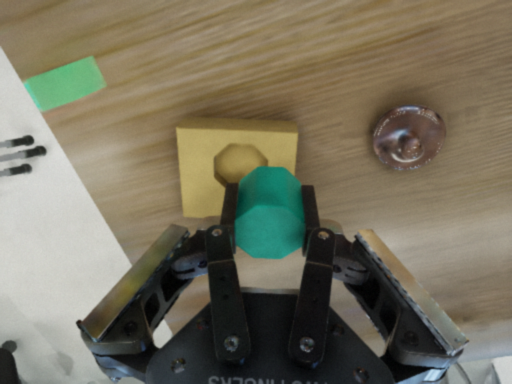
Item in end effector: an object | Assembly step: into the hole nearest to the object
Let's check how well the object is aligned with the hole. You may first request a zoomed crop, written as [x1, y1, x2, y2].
[140, 80, 340, 280]
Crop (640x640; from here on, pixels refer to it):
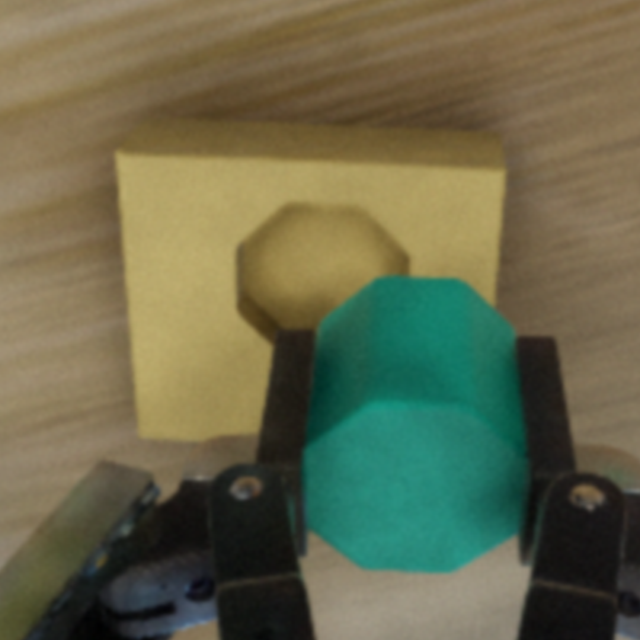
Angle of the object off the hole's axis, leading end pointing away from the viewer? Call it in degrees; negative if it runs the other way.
-6
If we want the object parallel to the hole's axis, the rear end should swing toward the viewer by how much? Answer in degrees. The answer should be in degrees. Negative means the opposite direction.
6
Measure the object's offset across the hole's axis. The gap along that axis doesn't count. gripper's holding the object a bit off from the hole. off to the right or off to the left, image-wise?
to the right
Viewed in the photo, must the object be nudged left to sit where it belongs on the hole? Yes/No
Yes
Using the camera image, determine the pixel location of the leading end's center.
(414, 358)
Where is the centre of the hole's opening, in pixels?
(321, 284)
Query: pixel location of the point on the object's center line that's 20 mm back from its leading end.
(414, 420)
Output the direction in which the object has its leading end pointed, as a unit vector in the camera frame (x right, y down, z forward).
[0.04, -0.56, 0.83]
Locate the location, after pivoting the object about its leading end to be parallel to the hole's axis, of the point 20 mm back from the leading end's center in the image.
(412, 409)
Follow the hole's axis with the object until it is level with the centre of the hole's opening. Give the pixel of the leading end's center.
(417, 288)
